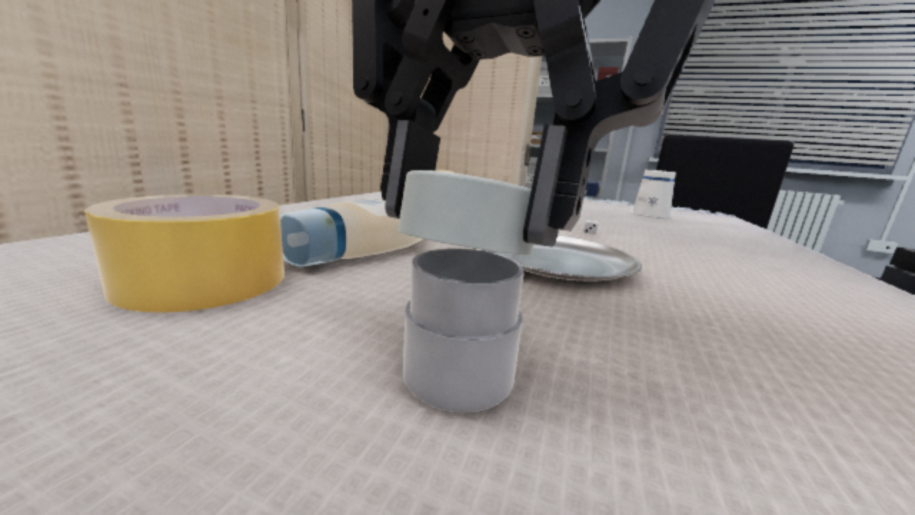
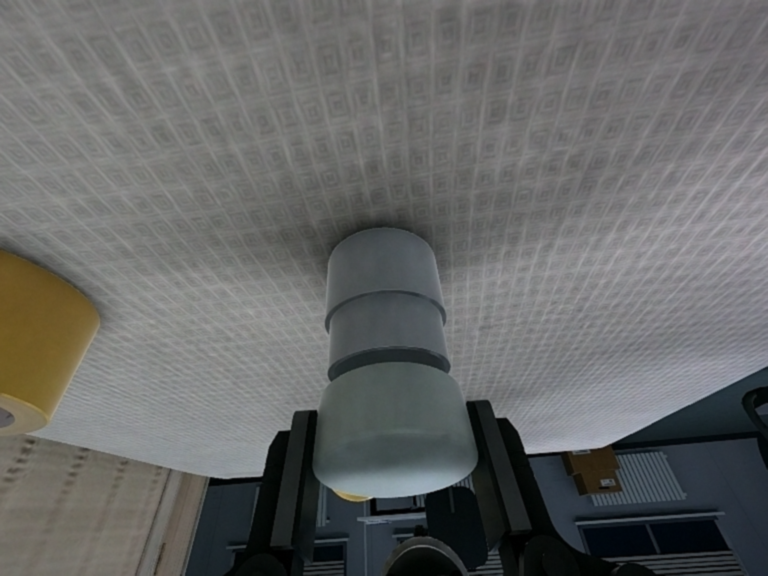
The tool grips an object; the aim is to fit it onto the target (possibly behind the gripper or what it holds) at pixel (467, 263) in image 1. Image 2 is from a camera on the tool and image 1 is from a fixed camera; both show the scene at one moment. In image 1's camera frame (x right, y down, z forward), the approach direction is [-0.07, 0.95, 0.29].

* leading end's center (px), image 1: [464, 242]
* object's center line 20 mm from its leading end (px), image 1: [473, 190]
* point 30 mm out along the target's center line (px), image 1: [474, 188]
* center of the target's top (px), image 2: [389, 374]
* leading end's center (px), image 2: [391, 404]
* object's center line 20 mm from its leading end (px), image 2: [395, 463]
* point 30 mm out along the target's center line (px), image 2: [395, 465]
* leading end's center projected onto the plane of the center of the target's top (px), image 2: [389, 379]
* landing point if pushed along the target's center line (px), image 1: [462, 266]
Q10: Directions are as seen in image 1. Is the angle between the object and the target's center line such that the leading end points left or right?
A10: left
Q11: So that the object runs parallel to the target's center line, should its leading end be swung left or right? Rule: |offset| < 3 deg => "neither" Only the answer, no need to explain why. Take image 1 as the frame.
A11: right
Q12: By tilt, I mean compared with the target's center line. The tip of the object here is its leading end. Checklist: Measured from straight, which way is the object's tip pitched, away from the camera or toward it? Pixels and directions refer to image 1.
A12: The tip is pitched 11° toward the camera.
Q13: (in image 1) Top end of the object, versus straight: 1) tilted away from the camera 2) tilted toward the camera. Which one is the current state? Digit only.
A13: 1
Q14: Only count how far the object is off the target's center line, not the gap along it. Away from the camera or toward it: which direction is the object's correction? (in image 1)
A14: Away from the camera.
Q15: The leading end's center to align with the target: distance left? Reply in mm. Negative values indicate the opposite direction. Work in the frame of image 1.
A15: -1.9
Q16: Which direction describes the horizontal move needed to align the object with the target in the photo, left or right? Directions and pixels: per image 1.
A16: Right
